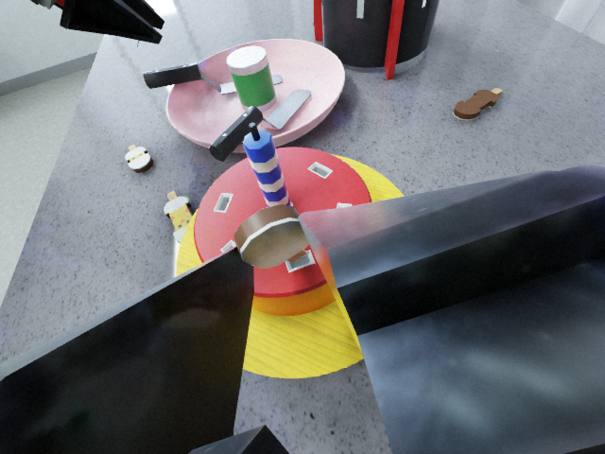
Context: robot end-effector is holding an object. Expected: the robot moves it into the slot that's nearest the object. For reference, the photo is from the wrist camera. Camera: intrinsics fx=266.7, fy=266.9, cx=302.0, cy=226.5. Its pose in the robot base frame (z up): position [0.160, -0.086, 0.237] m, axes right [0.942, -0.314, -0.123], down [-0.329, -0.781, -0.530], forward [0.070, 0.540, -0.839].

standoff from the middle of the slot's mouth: 3 mm
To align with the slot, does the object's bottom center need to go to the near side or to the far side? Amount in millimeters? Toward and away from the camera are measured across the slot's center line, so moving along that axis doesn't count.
1 mm to the near side
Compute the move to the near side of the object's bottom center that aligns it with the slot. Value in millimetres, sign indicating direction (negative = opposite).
+1
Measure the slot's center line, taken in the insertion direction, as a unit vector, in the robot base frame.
[0.00, 0.00, -1.00]
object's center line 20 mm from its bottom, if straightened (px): [293, 237]
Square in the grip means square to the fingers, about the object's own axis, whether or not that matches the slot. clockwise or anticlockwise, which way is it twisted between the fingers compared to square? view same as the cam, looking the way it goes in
anticlockwise
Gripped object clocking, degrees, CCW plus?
+11°
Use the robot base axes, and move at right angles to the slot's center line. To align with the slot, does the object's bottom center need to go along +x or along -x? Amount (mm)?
1 mm -x
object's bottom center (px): [299, 257]
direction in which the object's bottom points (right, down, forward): [0.28, 0.33, 0.90]
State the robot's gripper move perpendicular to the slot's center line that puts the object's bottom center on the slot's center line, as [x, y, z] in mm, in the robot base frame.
[-0.5, -0.5, 0.0]
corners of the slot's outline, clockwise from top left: [286, 260], [308, 252], [312, 261], [290, 270]
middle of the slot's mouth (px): [299, 261]
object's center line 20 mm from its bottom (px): [285, 246]
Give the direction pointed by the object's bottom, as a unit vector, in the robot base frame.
[0.22, 0.14, -0.96]
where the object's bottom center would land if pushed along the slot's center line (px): [300, 259]
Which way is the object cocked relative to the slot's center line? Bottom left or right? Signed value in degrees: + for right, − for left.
+12
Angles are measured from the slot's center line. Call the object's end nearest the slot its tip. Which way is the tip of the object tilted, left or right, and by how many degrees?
Right, 12 degrees
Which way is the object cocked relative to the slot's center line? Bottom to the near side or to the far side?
far side
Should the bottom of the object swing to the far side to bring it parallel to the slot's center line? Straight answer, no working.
no
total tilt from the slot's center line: 15°
